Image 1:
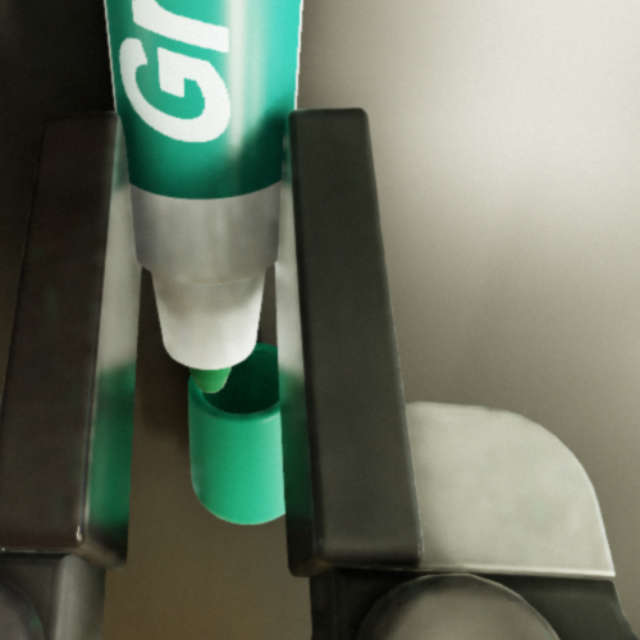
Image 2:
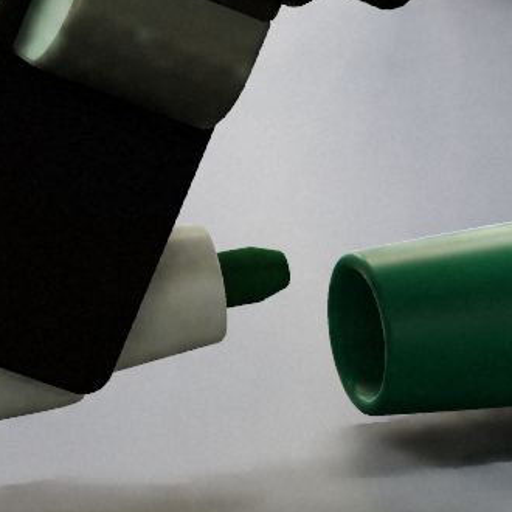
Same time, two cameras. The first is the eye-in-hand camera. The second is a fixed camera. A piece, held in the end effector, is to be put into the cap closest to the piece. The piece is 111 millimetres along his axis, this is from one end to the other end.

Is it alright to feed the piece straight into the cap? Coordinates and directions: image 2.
Not yet. Tilt the piece's back end 2° toward the top of the picture and 7° toward the viewer, pivoting on its leading end. Shift the piece 7.0 mm toward the bottom of the picture and 6.5 mm away from the viewer. Then guide it straight in.
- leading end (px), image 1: (210, 385)
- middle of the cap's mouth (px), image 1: (244, 379)
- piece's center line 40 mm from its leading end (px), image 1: (203, 69)
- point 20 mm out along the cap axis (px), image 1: (230, 268)
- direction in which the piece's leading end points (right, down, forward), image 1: [0.07, 0.84, 0.55]
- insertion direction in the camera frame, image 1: [0.18, 0.78, 0.60]
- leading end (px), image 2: (286, 268)
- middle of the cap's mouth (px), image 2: (358, 334)
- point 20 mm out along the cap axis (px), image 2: (157, 363)
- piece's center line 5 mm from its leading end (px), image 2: (234, 278)
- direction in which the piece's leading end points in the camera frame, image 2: [0.95, -0.19, 0.23]
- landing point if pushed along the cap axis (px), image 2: (371, 256)
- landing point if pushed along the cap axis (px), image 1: (217, 428)
